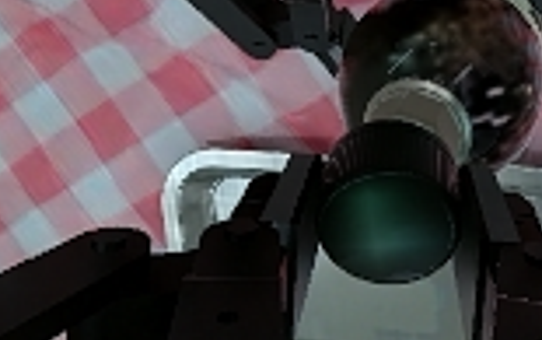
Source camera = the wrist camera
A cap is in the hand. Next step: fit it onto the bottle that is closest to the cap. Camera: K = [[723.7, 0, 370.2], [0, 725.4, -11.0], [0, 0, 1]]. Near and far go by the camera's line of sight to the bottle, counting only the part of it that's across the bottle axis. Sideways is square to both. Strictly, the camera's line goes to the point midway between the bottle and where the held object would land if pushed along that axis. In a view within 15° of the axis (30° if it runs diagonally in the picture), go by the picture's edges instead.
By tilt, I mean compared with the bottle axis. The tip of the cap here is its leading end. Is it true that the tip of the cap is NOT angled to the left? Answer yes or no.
no

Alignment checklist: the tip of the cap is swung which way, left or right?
left

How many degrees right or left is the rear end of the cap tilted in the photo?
13.6° right.

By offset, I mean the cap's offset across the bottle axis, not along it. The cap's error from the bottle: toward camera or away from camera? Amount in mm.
Toward camera, 3.4 mm.

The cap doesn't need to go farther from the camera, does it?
Yes, it does.
